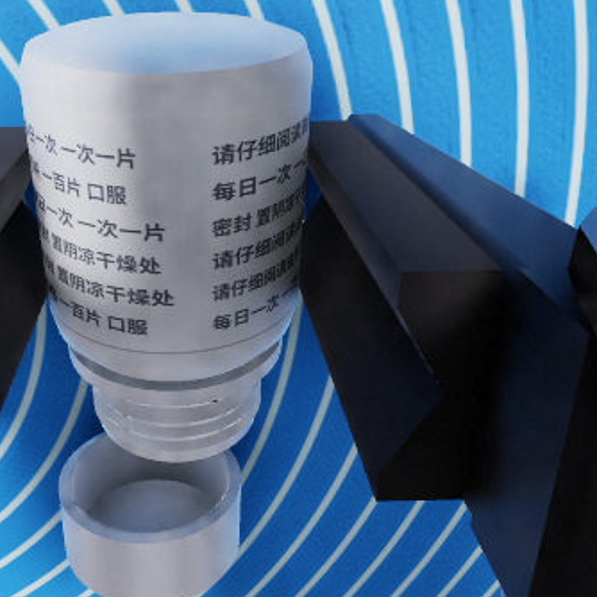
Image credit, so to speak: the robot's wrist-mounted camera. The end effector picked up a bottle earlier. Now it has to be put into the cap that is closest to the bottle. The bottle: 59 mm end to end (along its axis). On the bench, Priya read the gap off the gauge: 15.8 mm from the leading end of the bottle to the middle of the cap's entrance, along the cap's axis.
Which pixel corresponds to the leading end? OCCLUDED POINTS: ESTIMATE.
[177, 408]
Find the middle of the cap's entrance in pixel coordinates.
[150, 473]
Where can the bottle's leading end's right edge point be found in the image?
[254, 404]
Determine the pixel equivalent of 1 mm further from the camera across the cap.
3.8
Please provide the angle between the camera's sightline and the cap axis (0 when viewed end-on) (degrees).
50°
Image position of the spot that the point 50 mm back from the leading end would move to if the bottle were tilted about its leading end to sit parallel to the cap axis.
[169, 95]
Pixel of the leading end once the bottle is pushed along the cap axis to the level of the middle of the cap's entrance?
[180, 485]
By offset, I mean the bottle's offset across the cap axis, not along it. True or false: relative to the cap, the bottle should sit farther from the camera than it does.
True
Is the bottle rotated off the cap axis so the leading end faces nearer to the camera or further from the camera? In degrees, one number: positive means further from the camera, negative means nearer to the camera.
5
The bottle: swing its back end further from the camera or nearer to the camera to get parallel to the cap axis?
further
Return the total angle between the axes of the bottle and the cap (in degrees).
5°
